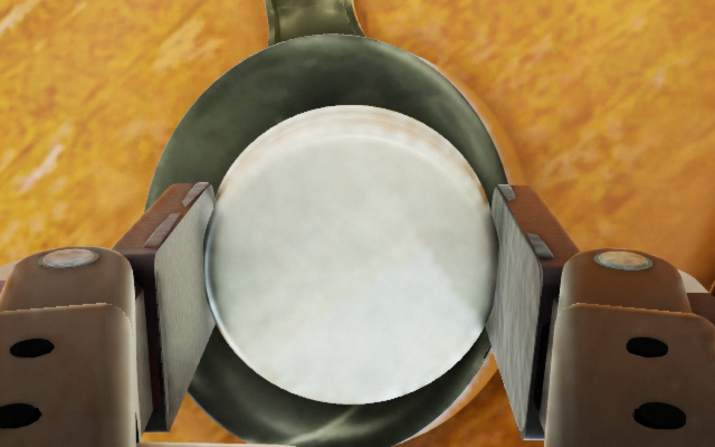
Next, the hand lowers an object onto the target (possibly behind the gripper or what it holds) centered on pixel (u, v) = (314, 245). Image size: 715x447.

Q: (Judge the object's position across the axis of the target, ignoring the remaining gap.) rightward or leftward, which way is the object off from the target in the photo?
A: rightward
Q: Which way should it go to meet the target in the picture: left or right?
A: Left
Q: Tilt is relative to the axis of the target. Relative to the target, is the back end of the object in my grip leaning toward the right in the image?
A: Yes
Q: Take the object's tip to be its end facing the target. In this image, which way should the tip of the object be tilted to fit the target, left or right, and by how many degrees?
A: Right, 9 degrees
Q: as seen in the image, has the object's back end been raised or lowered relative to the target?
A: it's been lowered.
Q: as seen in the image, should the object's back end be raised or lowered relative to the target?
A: it should be raised.
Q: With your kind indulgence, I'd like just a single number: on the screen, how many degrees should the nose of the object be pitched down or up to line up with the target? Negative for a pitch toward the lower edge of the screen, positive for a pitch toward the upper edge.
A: -18°
